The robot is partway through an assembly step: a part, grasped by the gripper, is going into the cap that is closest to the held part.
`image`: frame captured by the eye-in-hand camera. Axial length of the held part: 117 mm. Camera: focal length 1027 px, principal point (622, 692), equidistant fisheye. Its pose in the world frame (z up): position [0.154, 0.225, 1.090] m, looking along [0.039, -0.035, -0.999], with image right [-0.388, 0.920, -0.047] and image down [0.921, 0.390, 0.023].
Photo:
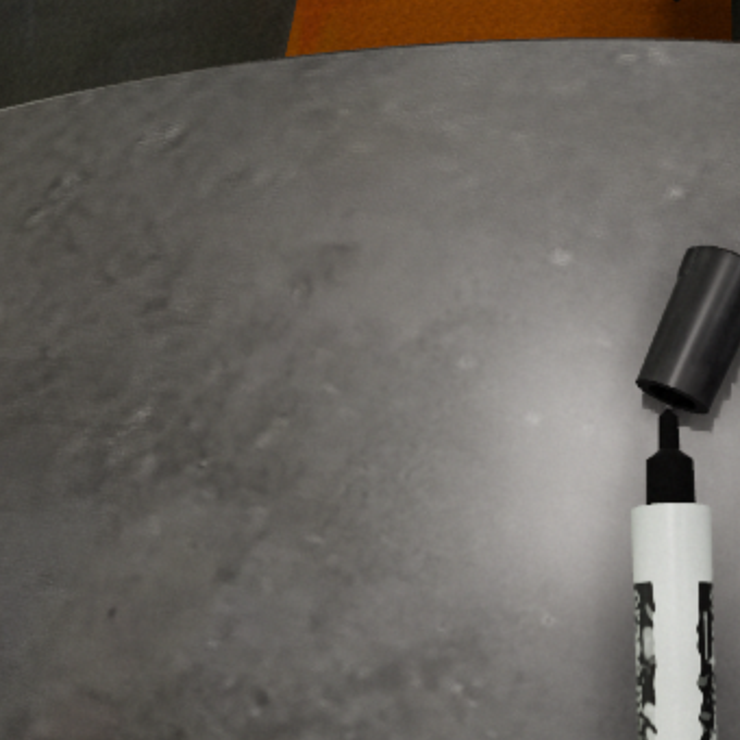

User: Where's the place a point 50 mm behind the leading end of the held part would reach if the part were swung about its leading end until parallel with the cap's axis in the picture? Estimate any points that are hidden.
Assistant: (570, 635)

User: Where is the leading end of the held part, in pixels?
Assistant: (667, 407)

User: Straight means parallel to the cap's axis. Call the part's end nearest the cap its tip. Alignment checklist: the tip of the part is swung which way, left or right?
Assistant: left

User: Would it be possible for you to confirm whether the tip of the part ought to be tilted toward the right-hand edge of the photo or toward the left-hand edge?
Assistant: It ought to be tilted toward the right-hand edge.

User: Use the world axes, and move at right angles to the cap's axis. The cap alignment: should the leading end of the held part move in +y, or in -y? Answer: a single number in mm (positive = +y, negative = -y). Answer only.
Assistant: -0.2

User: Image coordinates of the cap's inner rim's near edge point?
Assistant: (674, 391)

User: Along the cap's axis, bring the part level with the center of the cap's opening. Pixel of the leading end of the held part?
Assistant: (673, 394)

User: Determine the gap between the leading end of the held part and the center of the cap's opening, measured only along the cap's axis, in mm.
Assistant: 2.8 mm

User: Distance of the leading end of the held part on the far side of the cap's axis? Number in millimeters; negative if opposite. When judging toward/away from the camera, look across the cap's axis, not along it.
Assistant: -2.0

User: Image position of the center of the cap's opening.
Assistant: (672, 397)

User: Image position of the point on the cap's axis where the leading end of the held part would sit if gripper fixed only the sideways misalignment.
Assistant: (666, 409)

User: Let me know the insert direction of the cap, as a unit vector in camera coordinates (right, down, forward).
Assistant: [0.39, -0.92, -0.05]

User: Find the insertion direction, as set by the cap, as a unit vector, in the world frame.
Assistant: [-1.00, 0.00, 0.01]

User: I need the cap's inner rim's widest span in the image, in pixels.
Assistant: 52 px

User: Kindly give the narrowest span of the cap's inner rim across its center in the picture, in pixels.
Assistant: 12 px

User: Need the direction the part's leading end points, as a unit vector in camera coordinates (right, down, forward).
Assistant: [-0.02, -1.00, -0.03]

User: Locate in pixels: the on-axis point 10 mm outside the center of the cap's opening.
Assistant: (653, 440)

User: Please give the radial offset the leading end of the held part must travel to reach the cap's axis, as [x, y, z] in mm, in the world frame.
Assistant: [0.0, -0.2, -2.0]

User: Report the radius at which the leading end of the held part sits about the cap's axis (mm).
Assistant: 2.0 mm
